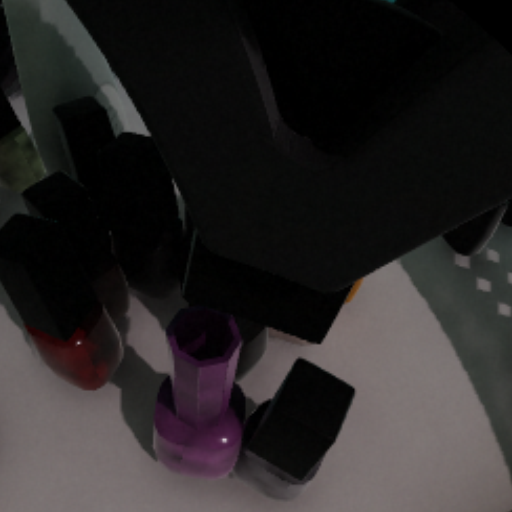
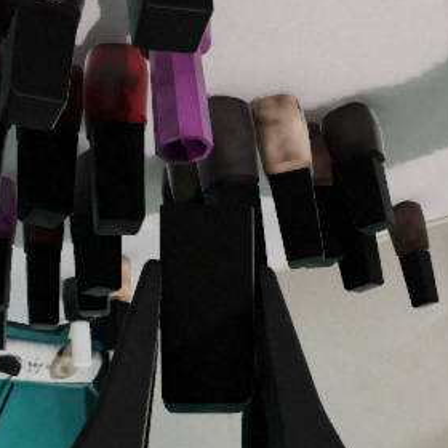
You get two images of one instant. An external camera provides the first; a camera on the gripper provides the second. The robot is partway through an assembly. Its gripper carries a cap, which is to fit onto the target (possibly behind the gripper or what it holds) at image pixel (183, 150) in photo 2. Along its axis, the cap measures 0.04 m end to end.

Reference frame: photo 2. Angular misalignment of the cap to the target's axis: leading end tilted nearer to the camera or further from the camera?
Further
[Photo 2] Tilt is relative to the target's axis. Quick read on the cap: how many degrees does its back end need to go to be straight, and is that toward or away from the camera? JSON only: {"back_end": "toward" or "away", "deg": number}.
{"back_end": "away", "deg": 7}
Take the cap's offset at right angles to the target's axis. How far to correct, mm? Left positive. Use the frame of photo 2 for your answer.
3.1 mm
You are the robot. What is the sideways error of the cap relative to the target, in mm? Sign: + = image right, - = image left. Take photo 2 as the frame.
+3.1 mm
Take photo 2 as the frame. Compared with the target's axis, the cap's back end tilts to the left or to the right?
Left
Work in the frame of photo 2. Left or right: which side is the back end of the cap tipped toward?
Left
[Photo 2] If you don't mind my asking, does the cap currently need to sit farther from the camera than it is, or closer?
farther
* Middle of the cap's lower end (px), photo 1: (262, 271)
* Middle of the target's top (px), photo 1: (203, 333)
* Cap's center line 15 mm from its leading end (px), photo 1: (290, 187)
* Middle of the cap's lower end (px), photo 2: (205, 226)
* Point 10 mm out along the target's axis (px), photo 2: (187, 184)
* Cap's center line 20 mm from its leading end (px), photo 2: (205, 312)
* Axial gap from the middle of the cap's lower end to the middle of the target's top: 25.1 mm
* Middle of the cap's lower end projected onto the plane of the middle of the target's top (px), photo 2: (194, 130)
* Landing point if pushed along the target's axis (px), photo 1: (245, 355)
